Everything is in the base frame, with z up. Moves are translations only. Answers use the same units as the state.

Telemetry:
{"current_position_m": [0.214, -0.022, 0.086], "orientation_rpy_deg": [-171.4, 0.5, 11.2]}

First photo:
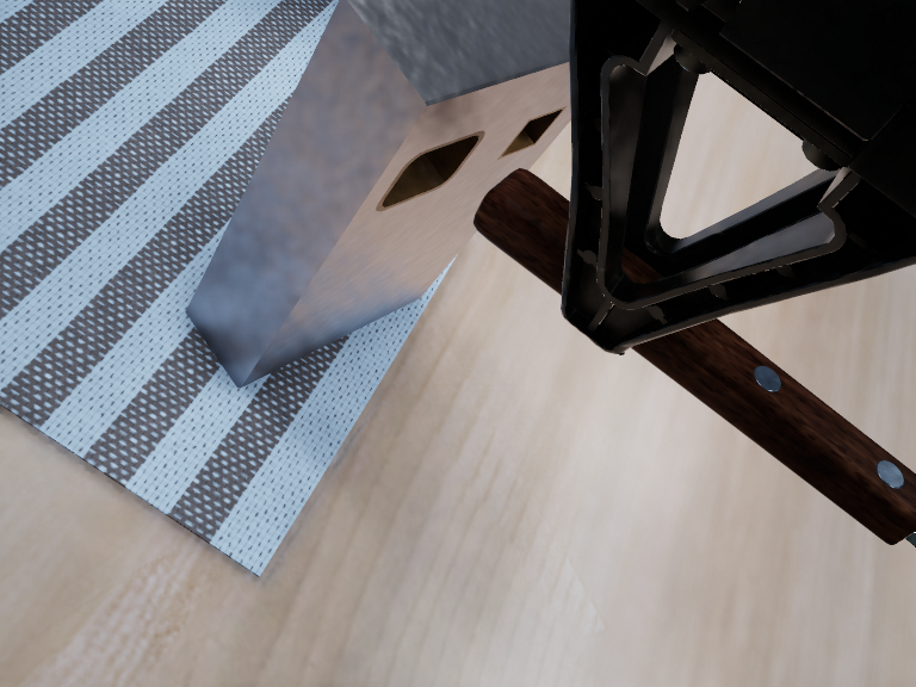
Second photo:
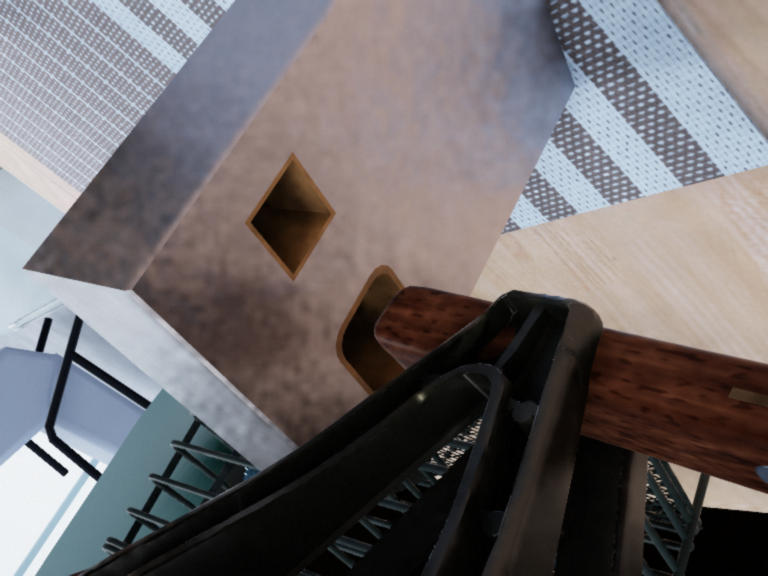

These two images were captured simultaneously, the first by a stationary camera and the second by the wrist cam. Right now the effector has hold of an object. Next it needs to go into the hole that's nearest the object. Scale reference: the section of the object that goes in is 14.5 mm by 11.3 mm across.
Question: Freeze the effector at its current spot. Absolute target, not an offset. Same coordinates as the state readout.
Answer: [0.214, -0.022, 0.086]
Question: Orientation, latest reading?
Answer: [-171.4, 0.5, 11.2]
